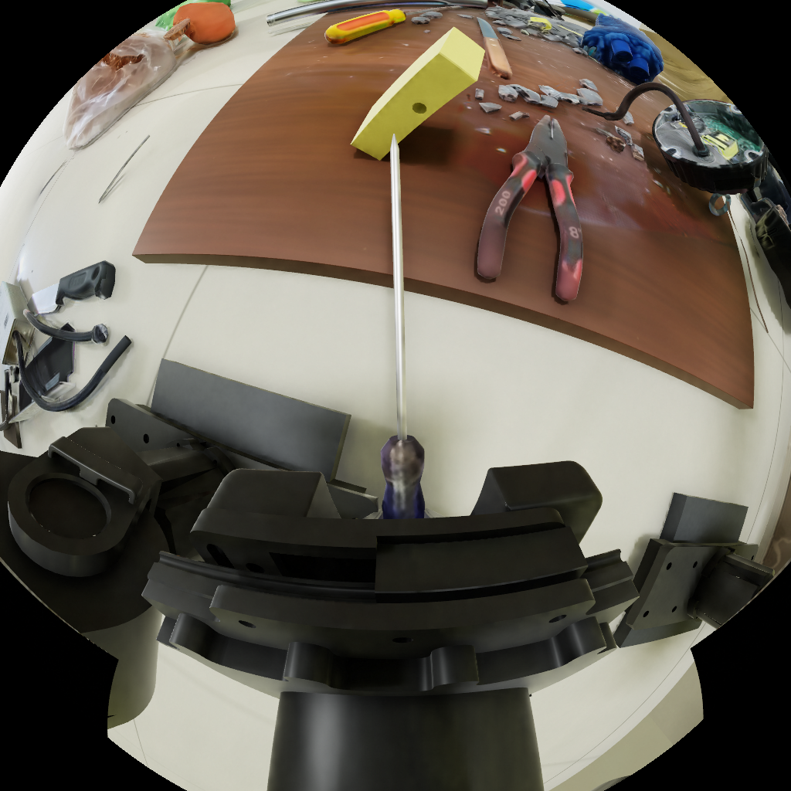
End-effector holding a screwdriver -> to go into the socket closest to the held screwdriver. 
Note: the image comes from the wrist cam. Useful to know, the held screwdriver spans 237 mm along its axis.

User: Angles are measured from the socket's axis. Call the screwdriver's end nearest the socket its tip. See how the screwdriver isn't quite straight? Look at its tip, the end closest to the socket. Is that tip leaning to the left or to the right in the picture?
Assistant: Left
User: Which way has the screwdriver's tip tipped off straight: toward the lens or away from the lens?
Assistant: Toward the lens, by 9°.
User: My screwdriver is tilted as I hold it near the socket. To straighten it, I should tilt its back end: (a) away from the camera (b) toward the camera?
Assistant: b
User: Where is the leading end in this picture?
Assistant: (394, 134)
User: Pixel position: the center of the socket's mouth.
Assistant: (419, 108)
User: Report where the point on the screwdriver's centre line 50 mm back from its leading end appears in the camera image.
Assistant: (396, 217)
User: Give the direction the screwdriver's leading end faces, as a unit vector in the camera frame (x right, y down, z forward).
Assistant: [-0.03, -0.98, -0.19]
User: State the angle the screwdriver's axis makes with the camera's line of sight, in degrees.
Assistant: 52°
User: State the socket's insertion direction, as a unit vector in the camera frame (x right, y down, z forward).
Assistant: [0.25, -0.97, 0.04]
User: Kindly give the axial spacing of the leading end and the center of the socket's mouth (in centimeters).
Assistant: 3.1 cm
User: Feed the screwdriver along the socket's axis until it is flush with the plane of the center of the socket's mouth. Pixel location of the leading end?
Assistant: (408, 104)
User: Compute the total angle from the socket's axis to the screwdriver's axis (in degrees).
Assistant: 21°
